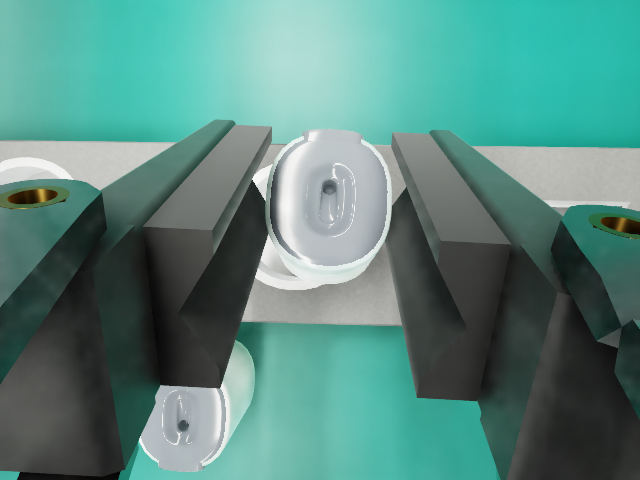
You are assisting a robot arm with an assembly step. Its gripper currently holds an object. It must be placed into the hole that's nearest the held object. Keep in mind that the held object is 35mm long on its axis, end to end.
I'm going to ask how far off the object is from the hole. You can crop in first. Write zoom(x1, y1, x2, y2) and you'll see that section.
zoom(190, 90, 460, 360)
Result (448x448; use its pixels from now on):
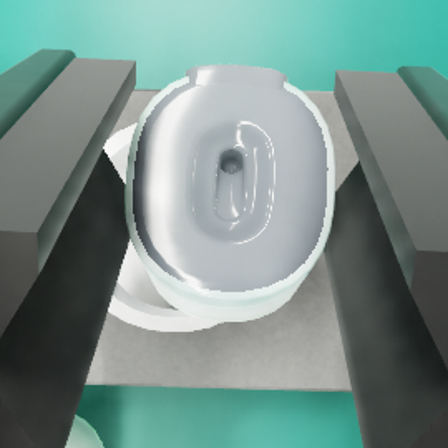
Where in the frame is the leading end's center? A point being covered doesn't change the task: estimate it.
(227, 230)
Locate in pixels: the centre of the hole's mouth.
(173, 225)
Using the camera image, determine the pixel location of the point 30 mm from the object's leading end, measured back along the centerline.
(229, 190)
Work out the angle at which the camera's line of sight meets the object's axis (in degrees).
10°
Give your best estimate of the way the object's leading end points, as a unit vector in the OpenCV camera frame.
[0.00, 0.15, 0.99]
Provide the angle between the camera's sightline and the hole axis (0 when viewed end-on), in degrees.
5°
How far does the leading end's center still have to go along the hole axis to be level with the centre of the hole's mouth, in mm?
Unclear when looking along the axis: probably 3 to 18 mm. A side view would help.
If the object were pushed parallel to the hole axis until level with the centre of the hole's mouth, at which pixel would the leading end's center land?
(228, 230)
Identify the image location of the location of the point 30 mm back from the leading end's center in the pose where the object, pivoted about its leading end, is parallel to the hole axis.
(220, 230)
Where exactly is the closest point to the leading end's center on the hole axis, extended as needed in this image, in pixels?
(170, 225)
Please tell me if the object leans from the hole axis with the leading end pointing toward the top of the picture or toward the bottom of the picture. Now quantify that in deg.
down, 10°
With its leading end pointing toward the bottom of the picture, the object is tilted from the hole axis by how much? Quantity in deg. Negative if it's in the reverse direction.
10
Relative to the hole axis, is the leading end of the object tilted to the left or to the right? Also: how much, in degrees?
left, 2°
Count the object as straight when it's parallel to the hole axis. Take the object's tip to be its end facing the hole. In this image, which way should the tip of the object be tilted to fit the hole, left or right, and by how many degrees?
Right, 2 degrees
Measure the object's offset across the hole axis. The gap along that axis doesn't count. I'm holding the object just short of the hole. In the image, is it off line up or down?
down
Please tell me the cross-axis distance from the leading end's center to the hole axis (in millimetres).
9 mm
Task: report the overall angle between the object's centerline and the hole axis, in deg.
10°
